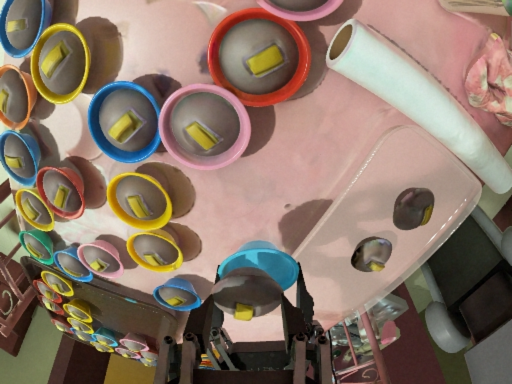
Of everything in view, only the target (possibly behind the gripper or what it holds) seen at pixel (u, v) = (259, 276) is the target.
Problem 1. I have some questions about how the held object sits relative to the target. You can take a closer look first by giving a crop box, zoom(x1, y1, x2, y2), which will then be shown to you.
zoom(130, 204, 310, 384)
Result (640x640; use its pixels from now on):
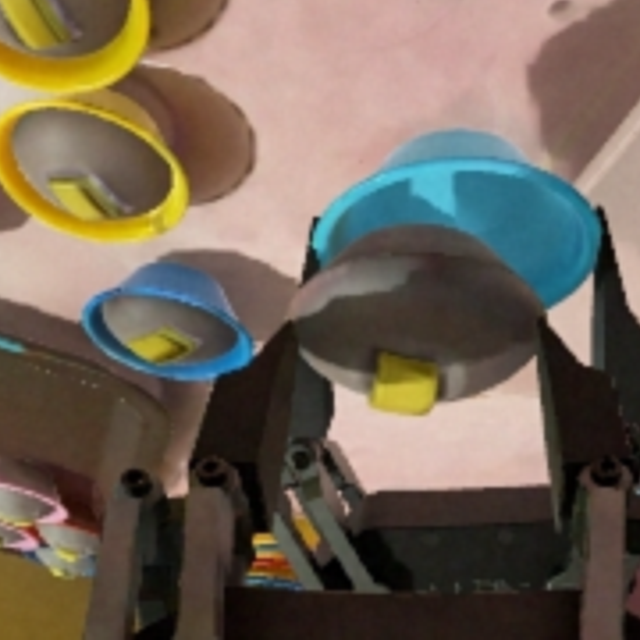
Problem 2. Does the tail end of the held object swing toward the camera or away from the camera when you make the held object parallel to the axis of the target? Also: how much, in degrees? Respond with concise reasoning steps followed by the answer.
Leading end at (419,270)
30 mm back along its center line: (418,372)
If it were straight, that would be at (420,373)
The difference has a component of 1.4 px toward the camera
At about 1.97 px/mm, that's 1.4 / 1.97 = 0.7 mm
Its tail end leans asin(0.7 / 30) = 1° that way, so its leading end points away from the camera
Answer: Away, 1°
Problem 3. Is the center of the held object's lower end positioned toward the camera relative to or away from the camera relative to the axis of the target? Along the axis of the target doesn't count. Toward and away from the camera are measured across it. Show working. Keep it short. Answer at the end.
Leading end at (419,270), target at (459,257)
Gap along the axis ≈ 7.3 mm
Pushed straight in, it lands at (419,248)
Its miss has a component of 10.7 px toward the camera
Scale that way ≈ 2.21 px/mm
Offset = 10.7 / 2.21 = 4.8 mm
Answer: Toward
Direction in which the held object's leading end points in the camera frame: [-0.01, -0.55, 0.83]
